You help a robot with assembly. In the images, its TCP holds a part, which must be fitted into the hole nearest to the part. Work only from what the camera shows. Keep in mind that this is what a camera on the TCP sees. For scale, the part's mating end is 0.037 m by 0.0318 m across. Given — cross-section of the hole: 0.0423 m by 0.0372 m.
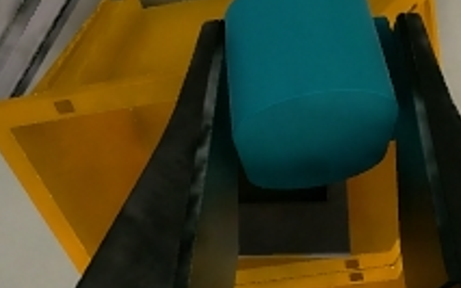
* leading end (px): (309, 135)
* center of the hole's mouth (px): (278, 156)
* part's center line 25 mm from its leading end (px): (307, 102)
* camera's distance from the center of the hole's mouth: 23.7 cm
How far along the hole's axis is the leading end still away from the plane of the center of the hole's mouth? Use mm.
Hard to tell when looking along the axis: roughly 55 to 80 mm. A look from the side would settle it.
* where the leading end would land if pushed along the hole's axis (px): (313, 178)
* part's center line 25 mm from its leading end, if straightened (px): (306, 111)
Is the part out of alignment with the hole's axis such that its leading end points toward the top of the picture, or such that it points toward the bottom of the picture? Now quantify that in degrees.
6° down
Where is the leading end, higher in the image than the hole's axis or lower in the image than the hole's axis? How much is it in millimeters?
9.0 mm lower
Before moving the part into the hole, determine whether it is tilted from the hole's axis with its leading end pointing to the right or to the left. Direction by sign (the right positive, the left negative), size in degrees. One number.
-1
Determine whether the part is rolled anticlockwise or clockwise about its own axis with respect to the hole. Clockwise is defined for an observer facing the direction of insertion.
anticlockwise
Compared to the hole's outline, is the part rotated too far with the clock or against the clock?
against
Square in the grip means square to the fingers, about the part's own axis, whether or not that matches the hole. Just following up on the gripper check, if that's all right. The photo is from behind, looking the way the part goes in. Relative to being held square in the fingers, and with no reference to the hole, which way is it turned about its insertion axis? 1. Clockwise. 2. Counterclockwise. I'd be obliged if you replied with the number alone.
2
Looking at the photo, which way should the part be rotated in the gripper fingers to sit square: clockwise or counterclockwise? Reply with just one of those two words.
clockwise
